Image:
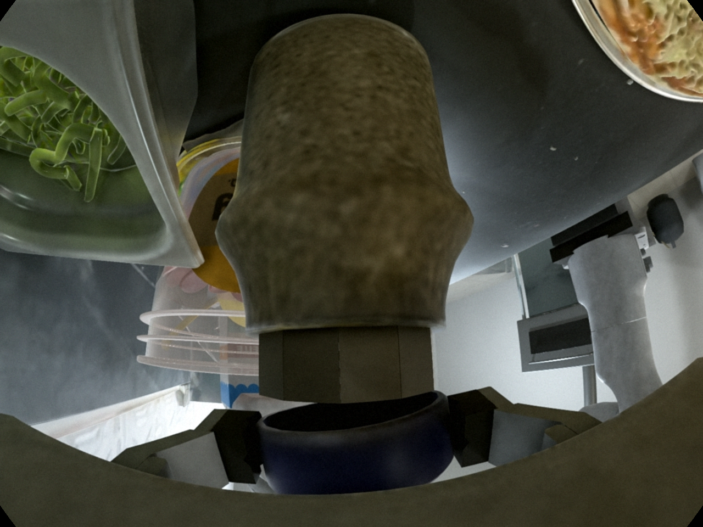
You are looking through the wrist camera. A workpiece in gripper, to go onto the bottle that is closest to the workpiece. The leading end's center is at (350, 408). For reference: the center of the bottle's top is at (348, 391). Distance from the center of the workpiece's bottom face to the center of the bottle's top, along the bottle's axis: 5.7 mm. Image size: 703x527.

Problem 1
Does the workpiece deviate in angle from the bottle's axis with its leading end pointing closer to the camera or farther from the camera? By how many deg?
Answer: closer, 1°

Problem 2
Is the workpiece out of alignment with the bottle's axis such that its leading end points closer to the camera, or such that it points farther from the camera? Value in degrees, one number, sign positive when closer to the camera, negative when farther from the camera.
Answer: 1

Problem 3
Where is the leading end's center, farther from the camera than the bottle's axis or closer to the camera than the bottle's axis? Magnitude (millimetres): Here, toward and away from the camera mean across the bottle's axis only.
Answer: Can't tell exactly from this view: probably between 4.0 mm closer and 9.0 mm farther. I'd look again from closer, or from another side.

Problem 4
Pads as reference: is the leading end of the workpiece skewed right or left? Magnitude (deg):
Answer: left, 4°

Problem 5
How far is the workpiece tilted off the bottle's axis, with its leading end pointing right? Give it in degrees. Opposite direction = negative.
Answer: -7

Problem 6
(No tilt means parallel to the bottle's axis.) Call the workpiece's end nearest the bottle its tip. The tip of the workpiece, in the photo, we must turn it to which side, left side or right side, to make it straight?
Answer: right

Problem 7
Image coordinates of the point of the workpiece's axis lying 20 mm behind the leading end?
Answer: (360, 468)

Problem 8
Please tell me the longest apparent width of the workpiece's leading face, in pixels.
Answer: 194 px

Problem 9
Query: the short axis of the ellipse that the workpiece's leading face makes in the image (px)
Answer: 34 px

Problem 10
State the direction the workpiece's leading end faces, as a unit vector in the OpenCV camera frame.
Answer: [-0.15, -0.94, 0.31]

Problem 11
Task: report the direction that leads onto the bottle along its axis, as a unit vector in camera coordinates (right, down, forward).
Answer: [-0.04, -0.94, 0.33]

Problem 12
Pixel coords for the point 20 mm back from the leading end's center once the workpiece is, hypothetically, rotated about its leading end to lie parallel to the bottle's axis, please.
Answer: (353, 469)

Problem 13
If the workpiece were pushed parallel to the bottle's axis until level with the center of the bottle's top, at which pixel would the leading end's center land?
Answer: (350, 390)

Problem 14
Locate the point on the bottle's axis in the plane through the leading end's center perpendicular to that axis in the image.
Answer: (349, 410)
